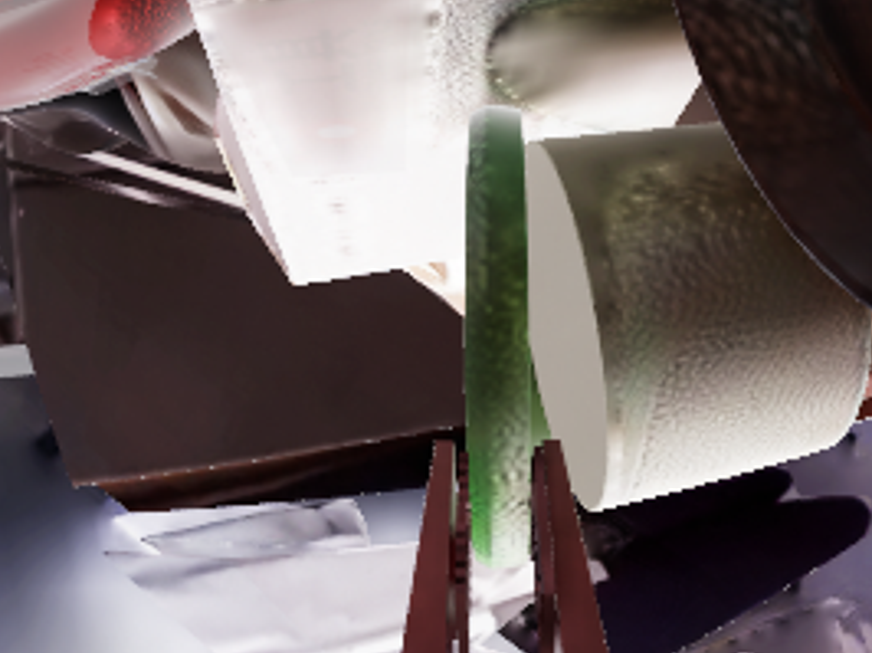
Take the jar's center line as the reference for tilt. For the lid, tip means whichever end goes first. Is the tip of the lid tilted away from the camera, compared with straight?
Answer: No
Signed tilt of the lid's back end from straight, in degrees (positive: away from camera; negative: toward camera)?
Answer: +7°
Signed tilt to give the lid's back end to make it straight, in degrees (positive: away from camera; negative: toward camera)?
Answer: -7°
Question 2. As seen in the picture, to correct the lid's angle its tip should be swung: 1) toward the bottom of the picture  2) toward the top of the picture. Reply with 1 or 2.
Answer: 2
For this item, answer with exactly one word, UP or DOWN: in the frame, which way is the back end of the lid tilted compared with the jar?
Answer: UP
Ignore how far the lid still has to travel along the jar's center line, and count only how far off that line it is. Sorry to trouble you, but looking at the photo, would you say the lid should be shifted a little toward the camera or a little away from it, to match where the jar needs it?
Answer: away
